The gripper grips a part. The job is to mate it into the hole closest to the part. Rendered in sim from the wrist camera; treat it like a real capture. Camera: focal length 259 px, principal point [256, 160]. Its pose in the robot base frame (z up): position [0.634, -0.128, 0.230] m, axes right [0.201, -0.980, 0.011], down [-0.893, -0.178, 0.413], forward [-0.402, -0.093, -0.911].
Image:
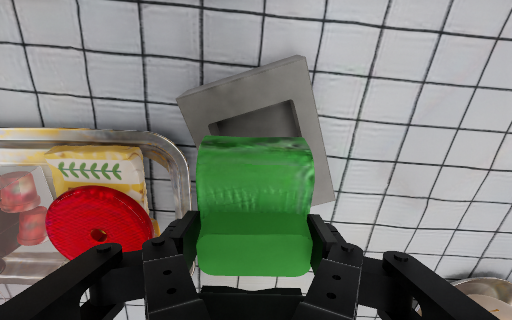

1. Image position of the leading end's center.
[253, 179]
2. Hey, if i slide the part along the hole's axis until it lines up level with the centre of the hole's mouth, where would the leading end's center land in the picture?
[253, 159]
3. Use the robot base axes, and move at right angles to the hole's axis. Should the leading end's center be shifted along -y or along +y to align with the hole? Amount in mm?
5.2 mm -y
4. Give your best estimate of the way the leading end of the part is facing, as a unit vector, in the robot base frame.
[-0.01, -0.02, -1.00]
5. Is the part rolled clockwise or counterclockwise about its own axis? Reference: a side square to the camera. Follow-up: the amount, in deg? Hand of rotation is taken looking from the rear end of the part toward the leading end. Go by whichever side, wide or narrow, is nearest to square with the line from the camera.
0 degrees
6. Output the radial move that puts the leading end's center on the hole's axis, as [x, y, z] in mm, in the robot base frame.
[7.9, -5.2, 0.0]
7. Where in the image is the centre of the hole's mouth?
[261, 151]
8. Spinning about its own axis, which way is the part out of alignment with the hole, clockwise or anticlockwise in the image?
It's out clockwise.
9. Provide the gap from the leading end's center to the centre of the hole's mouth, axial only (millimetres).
34.9
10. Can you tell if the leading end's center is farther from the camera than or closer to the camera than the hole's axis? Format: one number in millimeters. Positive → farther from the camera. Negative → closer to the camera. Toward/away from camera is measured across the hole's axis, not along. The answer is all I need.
6.4
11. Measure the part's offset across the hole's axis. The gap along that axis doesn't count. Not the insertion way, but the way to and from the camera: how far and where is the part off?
6.4 mm too far from the camera
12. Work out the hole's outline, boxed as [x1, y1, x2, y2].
[206, 98, 311, 196]
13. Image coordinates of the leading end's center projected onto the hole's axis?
[263, 171]
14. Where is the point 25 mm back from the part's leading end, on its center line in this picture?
[252, 199]
